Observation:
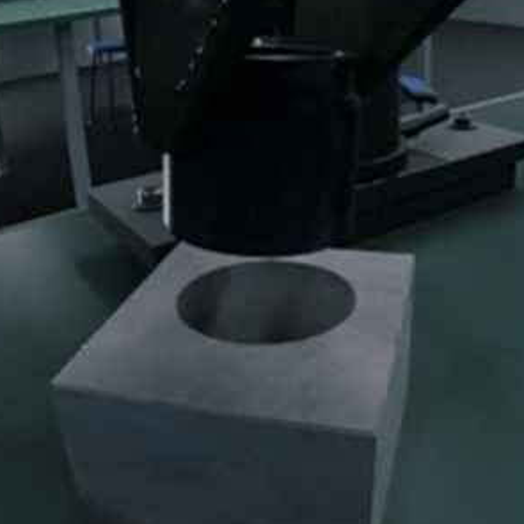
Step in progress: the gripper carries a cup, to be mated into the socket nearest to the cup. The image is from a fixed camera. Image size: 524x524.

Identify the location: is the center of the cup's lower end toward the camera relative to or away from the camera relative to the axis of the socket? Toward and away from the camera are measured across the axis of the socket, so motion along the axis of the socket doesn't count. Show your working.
Lower end at (258, 226), socket at (265, 297)
Gap along the axis ≈ 19.6 mm
Pushed straight in, it lands at (263, 309)
Its miss has a component of 11.4 px toward the camera
Scale that way ≈ 2.21 px/mm
Offset = 11.4 / 2.21 = 5.2 mm
Answer: toward
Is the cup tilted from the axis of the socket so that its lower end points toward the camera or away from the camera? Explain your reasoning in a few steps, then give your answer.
If it were straight, the cup would be seen about 67° from end-on
It's seen about 71° from end-on
Its back end leans 71 - 67 = 4° away from the camera, so its lower end points toward the camera
Answer: toward
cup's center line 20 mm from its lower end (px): (260, 131)
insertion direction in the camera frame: [0.05, 0.93, 0.36]
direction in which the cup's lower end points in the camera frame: [-0.02, 0.95, 0.30]
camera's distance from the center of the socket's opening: 15.4 cm
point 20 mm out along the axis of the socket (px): (261, 215)
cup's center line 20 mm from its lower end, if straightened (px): (252, 132)
